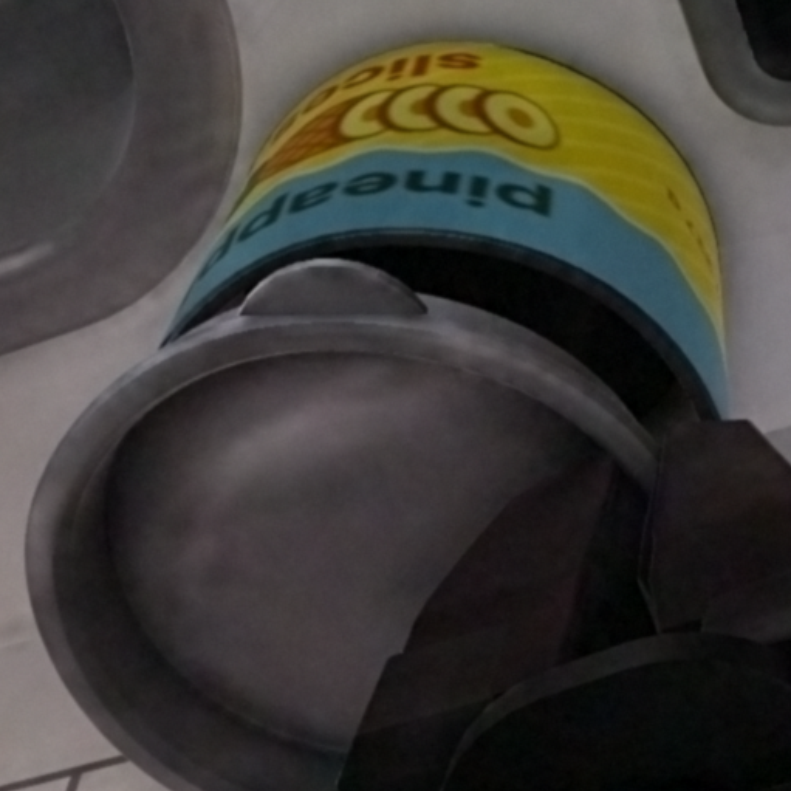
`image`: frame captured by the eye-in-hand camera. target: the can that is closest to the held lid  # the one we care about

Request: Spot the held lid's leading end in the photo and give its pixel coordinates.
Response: (380, 545)
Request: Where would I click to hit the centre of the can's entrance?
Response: (427, 502)
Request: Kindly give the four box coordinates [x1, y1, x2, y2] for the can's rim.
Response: [149, 246, 714, 711]
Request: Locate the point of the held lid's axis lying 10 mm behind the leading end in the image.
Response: (369, 609)
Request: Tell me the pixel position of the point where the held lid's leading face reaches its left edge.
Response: (86, 488)
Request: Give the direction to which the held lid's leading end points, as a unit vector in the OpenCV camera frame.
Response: [0.06, -0.58, 0.81]
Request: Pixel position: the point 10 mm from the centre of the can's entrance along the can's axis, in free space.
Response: (415, 561)
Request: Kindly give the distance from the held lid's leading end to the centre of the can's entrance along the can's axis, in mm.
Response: 9.1 mm
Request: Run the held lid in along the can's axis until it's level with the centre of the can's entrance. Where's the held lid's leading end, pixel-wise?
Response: (392, 492)
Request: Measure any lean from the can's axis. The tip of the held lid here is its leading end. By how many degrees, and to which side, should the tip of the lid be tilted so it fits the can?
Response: 2° to the right
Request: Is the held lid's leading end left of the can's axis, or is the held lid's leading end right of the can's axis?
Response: left
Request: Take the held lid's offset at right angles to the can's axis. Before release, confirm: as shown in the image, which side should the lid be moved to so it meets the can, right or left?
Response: Right
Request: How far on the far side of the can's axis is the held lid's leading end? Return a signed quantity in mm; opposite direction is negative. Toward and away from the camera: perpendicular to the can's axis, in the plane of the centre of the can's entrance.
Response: -0.4
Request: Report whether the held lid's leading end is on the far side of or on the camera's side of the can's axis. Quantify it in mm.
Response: camera's side, 0.4 mm
